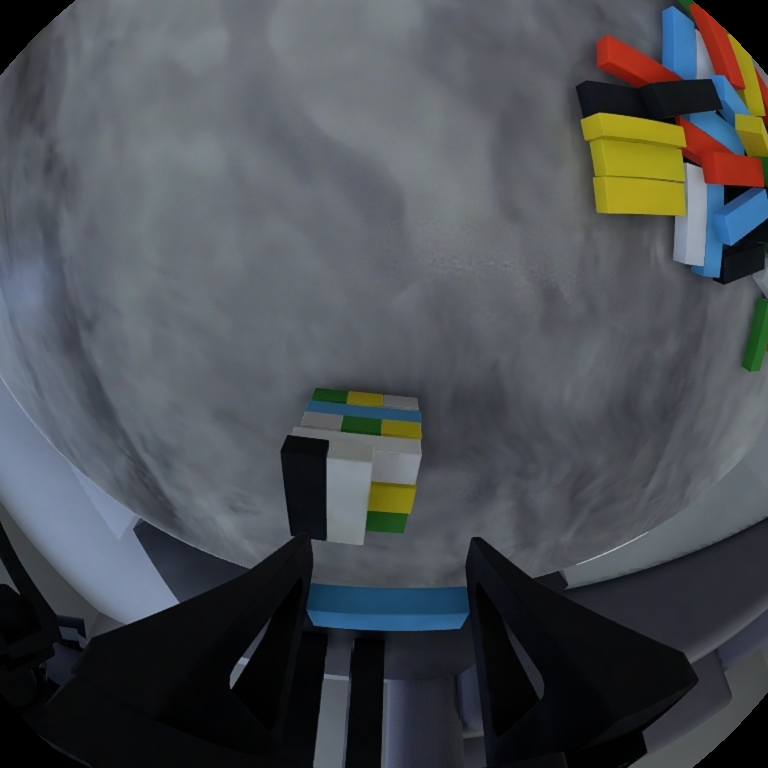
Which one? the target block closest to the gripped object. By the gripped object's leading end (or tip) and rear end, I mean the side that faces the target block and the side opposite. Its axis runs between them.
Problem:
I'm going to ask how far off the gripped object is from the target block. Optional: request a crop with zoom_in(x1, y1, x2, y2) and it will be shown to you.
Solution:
zoom_in(270, 400, 520, 650)
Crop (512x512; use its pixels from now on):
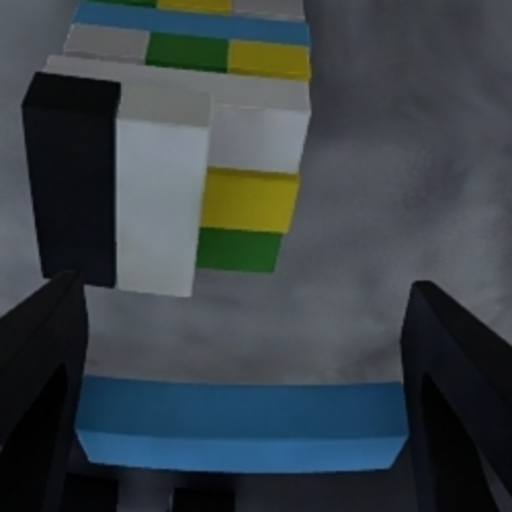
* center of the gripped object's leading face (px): (242, 403)
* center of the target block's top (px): (247, 206)
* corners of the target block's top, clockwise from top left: (201, 174), (301, 181), (289, 234), (197, 228)
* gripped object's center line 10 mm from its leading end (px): (240, 456)
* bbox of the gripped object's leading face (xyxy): [82, 373, 403, 418]
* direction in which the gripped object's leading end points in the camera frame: [0.02, -0.49, 0.87]
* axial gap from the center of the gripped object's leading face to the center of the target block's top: 45 mm
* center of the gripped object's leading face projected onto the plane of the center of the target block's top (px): (245, 212)
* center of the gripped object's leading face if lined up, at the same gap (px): (244, 398)

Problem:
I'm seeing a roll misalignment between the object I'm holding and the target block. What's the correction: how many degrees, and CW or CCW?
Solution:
4° CW

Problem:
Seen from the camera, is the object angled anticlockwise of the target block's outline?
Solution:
Yes

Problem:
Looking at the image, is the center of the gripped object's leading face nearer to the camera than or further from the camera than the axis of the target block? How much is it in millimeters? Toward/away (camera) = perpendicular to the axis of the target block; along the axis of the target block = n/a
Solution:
2 mm further

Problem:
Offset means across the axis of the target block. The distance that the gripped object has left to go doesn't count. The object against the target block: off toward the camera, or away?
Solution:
away
